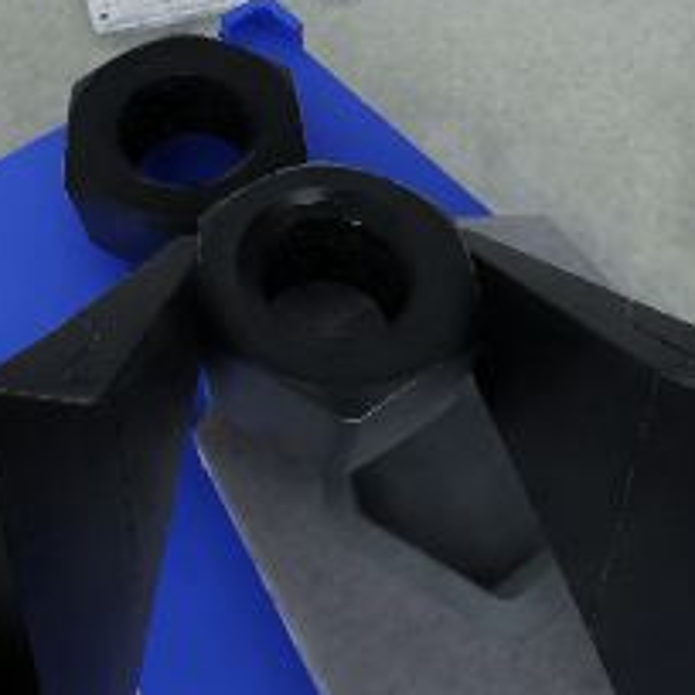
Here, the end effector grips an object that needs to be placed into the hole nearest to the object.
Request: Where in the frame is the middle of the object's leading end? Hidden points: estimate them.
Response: [322, 344]
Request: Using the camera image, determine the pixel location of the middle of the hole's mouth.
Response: [473, 428]
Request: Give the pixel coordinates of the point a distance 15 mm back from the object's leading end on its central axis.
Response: [329, 301]
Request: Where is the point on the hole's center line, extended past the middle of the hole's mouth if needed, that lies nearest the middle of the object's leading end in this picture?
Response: [479, 423]
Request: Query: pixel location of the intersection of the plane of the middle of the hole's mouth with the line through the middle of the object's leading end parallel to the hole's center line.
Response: [321, 351]
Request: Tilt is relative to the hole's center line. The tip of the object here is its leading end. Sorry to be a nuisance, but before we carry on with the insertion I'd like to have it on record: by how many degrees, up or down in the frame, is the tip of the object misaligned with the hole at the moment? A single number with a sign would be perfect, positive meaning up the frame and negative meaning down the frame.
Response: -9°
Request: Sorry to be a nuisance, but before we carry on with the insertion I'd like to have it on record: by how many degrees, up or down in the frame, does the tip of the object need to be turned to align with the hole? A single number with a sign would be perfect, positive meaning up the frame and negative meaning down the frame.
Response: +9°
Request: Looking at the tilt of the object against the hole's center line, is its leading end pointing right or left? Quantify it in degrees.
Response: 1° right
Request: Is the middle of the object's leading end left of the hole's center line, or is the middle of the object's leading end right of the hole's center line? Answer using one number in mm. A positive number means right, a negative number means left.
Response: -26
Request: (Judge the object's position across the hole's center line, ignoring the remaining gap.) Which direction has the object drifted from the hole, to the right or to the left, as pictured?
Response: It has drifted to the left.
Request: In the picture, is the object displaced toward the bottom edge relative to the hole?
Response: No
